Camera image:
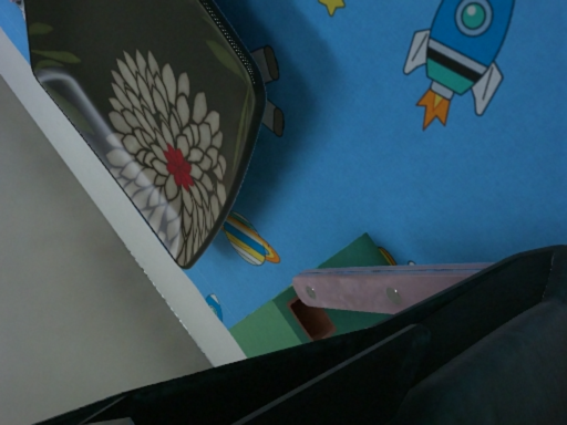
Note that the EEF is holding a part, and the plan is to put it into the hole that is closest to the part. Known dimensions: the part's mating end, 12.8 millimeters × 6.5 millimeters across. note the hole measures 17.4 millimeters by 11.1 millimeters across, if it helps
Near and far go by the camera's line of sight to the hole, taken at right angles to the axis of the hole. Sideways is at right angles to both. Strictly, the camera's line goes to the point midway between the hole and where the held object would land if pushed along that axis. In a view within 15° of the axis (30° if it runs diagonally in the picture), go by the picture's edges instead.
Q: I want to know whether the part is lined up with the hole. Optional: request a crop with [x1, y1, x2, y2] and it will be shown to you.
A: [200, 250, 350, 400]
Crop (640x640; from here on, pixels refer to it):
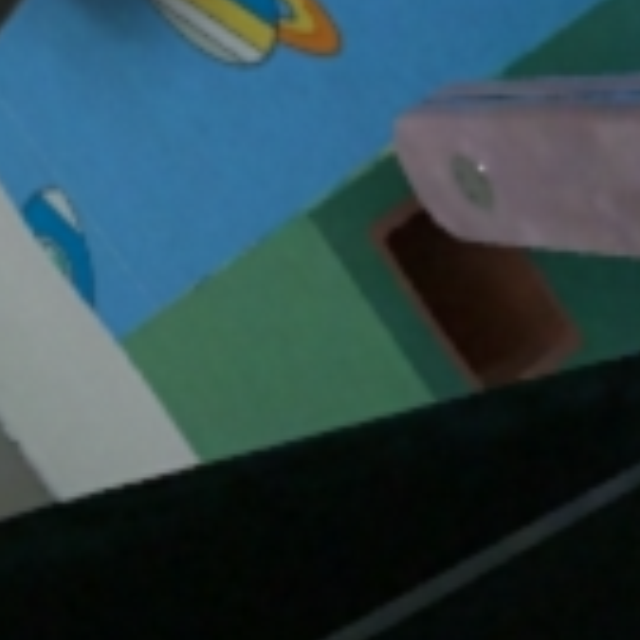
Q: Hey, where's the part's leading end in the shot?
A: (432, 160)
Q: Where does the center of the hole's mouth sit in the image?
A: (477, 286)
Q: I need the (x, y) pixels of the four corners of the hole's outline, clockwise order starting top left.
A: (379, 239), (464, 176), (573, 332), (490, 401)
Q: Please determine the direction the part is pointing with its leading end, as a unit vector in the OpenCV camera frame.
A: [-0.45, 0.12, 0.89]
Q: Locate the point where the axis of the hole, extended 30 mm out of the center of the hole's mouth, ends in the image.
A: (639, 204)
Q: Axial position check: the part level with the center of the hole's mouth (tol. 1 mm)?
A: No
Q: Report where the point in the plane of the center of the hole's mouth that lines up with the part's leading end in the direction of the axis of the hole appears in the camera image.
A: (392, 186)
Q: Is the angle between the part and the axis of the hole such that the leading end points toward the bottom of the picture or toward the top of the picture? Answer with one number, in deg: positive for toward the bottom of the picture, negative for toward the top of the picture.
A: -16
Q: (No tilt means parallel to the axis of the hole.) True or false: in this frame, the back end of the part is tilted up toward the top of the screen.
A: False
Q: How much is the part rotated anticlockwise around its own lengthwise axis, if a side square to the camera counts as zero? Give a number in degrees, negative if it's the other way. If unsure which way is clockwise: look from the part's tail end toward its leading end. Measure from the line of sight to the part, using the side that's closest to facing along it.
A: +32
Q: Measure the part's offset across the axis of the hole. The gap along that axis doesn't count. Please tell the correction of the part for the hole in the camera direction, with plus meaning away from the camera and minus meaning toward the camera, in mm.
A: +3 mm
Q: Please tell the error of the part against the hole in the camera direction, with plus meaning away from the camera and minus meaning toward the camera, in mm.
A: -3 mm
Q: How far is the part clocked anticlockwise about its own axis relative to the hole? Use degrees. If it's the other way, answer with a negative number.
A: 0
